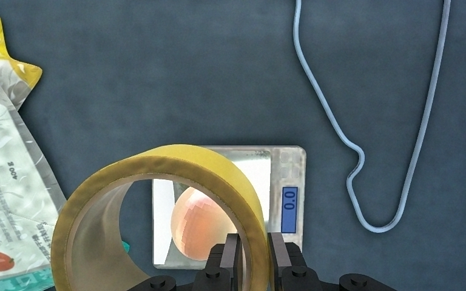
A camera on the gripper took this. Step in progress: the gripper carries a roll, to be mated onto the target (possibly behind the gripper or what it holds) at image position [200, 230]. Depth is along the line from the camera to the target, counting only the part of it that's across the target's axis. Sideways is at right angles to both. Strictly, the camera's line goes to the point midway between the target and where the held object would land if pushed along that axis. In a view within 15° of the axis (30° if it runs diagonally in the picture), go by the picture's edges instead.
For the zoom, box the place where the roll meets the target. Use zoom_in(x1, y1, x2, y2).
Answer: zoom_in(40, 50, 280, 290)
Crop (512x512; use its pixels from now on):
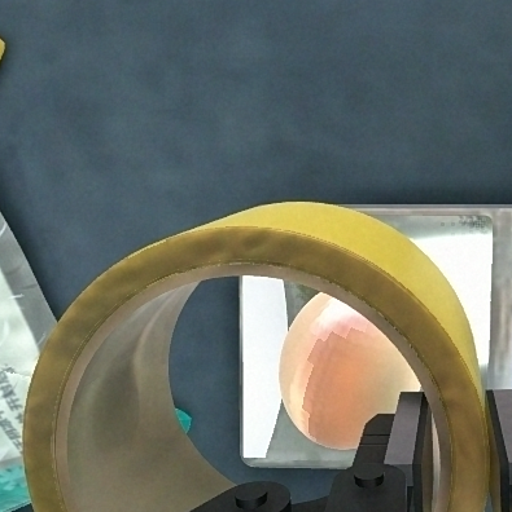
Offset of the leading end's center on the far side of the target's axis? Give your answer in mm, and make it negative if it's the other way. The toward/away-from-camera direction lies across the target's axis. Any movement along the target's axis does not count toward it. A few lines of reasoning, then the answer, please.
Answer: Leading end at [304, 374], target at [343, 386]
Gap along the axis ≈ 12.0 mm
Pushed straight on, it lands at [312, 361]
Its miss has a component of 8.6 px closer to the camera
Scale that way ≈ 3.1 px/mm
Offset = 8.6 / 3.1 = 2.8 mm
So: -2.8
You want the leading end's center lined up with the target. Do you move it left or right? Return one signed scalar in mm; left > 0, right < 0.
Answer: -12.2
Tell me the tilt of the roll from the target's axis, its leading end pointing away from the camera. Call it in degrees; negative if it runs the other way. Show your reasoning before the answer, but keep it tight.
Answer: Leading end at [304, 374]
50 mm back along its center line: [253, 456]
If it were straight, that would be at [255, 455]
The difference has a component of 2.6 px farther from the camera
At about 4.35 px/mm, that's 2.6 / 4.35 = 0.6 mm
Its back end leans asin(0.6 / 50) = 1° that way, so its leading end points closer to the camera
So: -1
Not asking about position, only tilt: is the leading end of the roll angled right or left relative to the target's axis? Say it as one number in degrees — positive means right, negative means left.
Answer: 0
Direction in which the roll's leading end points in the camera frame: [0.06, -0.10, 0.99]
